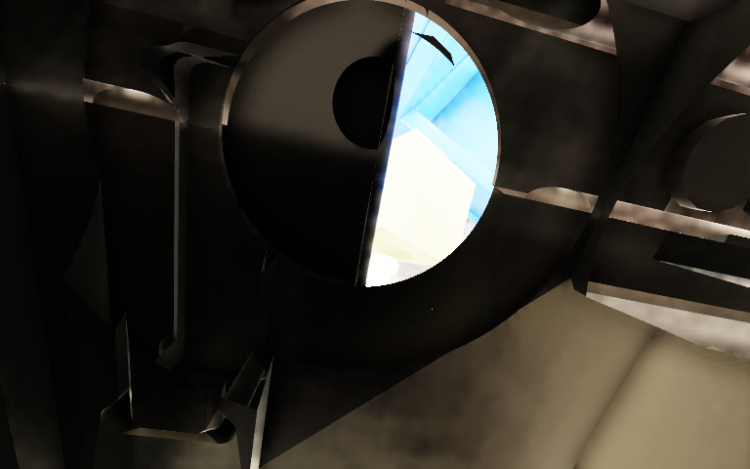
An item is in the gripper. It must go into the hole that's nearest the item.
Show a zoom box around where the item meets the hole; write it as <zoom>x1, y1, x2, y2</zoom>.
<zoom>330, 200, 470, 340</zoom>
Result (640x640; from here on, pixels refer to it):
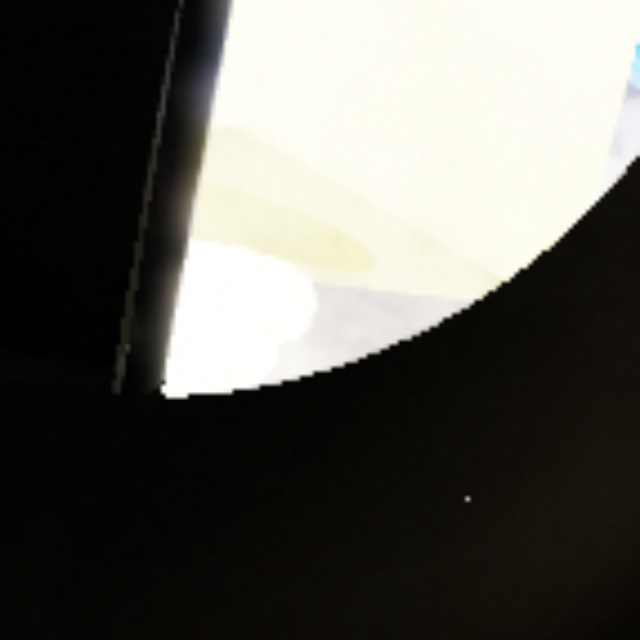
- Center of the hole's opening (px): (251, 224)
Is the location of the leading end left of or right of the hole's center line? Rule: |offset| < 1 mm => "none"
Left
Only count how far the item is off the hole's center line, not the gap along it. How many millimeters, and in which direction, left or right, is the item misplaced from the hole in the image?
3.6 mm, left
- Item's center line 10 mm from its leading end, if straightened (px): (167, 362)
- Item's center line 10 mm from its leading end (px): (183, 365)
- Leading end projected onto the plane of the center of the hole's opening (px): (218, 214)
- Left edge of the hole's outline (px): (128, 182)
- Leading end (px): (198, 270)
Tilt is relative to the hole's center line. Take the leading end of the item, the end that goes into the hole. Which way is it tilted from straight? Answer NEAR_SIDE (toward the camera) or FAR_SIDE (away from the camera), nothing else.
FAR_SIDE
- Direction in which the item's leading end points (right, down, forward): [0.15, -0.93, 0.33]
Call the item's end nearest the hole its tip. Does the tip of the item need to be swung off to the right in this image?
Yes.
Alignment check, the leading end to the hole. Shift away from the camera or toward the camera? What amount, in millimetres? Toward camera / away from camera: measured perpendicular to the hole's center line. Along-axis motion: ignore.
Unclear from this view: somewhere between 5.0 mm toward and 5.0 mm away. A closer look or another angle would help.
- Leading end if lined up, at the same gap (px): (232, 281)
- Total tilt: 11°
